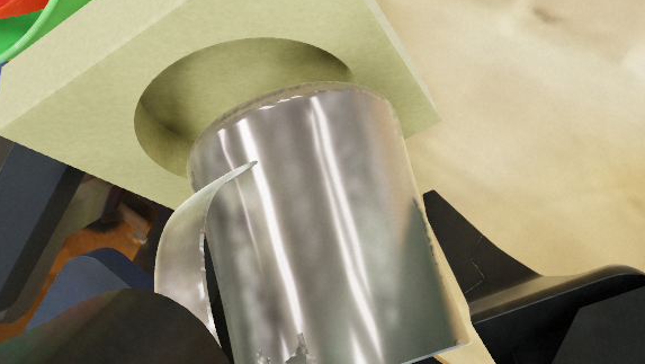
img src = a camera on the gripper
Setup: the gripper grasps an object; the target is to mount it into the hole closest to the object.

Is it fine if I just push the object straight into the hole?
No. Swing the object's rear end 3° left and 9° toward the camera, pivoting on its leading end. Shift the object 12.2 mm left and 4.6 mm toward the camera. Then push it straight in.
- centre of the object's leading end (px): (291, 136)
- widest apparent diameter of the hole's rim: 229 px
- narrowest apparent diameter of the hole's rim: 145 px
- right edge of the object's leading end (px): (381, 113)
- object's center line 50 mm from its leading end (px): (330, 267)
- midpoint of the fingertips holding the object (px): (323, 249)
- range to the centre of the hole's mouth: 18.0 cm
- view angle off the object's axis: 62°
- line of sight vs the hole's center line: 51°
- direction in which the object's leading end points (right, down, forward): [-0.29, -0.87, 0.40]
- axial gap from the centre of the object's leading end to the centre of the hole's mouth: 5.3 mm
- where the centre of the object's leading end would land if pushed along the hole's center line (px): (289, 125)
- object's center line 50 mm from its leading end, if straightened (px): (321, 262)
